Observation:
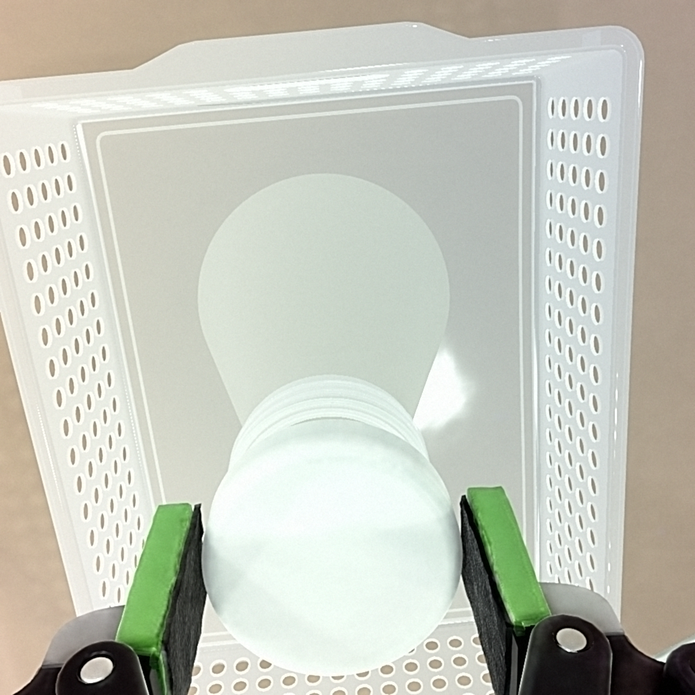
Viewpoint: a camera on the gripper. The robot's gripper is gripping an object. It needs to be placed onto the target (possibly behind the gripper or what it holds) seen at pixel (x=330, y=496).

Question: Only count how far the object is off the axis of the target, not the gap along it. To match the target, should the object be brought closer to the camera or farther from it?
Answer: Closer

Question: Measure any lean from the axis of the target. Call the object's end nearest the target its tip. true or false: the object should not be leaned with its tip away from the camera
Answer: true
